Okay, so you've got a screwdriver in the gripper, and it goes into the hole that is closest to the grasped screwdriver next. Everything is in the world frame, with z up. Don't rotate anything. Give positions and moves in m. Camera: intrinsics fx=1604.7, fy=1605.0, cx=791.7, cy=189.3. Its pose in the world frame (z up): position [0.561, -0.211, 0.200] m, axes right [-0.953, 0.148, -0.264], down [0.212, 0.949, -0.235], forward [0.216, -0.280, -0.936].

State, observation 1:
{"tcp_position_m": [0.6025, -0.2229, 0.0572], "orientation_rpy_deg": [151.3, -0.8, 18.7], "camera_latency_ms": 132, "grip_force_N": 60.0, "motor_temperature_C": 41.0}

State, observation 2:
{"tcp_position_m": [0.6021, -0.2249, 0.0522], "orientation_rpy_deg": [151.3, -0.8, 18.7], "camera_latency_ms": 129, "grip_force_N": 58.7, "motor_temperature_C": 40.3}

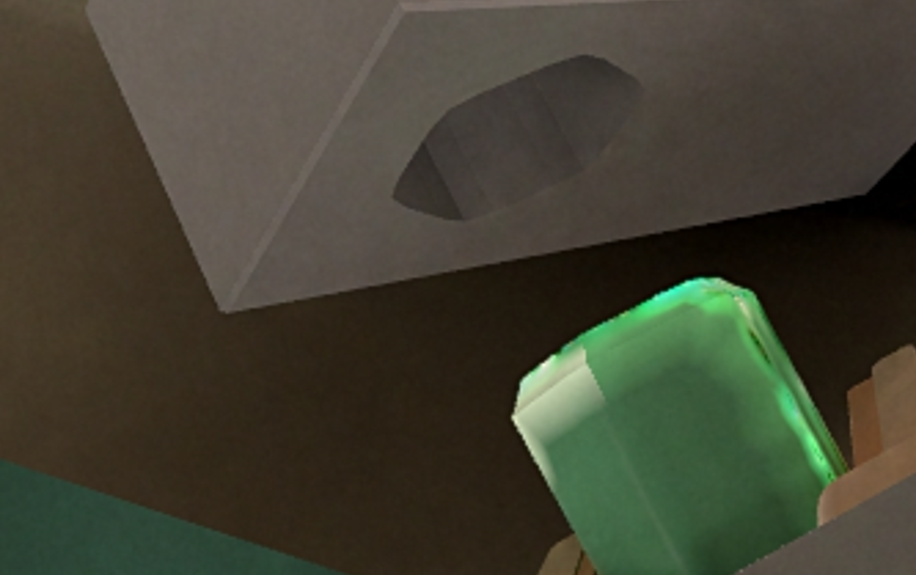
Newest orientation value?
[151.3, -0.8, 18.7]
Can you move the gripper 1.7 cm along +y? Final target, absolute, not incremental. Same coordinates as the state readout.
[0.6021, -0.2079, 0.0522]
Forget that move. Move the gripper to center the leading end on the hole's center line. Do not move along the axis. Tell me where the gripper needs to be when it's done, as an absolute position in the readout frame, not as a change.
[0.6011, -0.2253, 0.0563]
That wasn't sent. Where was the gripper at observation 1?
[0.6025, -0.2229, 0.0572]
